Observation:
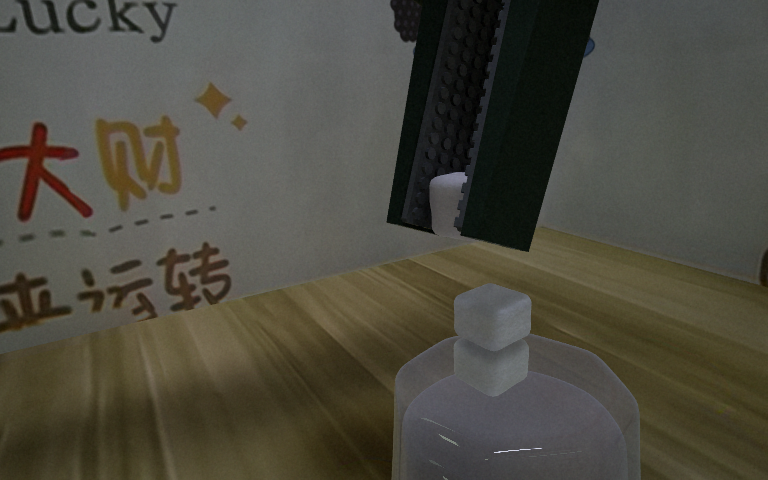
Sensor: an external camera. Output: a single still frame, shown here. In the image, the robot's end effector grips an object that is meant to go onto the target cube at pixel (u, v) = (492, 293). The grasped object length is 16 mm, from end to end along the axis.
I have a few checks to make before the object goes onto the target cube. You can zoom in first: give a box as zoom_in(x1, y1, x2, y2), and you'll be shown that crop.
zoom_in(380, 150, 570, 340)
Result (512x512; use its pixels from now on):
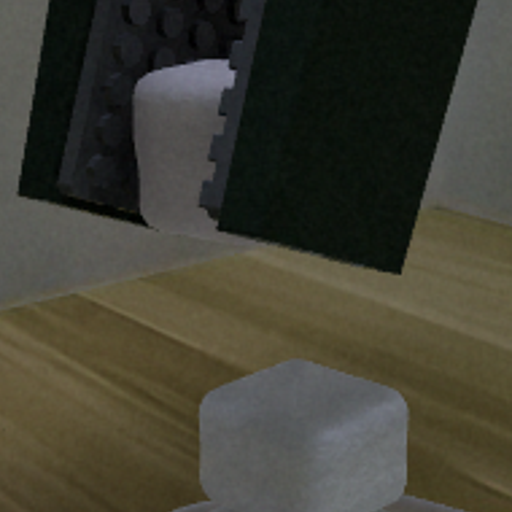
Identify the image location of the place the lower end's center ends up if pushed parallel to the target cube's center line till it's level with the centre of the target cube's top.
x=236, y=377
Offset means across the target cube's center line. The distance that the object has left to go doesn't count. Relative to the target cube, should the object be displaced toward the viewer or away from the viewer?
Toward the viewer
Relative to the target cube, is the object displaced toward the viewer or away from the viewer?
Away from the viewer
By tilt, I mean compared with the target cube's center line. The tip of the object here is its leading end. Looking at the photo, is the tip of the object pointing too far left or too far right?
It's pointing too far right.
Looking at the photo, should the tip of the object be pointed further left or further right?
It should be pointed further left.
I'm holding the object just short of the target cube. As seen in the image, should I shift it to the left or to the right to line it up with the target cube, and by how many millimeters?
To the right, 6.5 mm
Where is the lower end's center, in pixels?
x=233, y=229
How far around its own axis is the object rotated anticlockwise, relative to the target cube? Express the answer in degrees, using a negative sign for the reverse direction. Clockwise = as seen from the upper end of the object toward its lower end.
7.1
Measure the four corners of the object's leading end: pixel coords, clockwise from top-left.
x=134, y=234, x=211, y=205, x=334, y=224, x=259, y=256
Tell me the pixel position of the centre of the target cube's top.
x=301, y=387
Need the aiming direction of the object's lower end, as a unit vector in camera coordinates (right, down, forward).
[0.09, 0.96, 0.27]
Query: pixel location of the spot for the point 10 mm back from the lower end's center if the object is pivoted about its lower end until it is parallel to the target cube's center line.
x=231, y=131
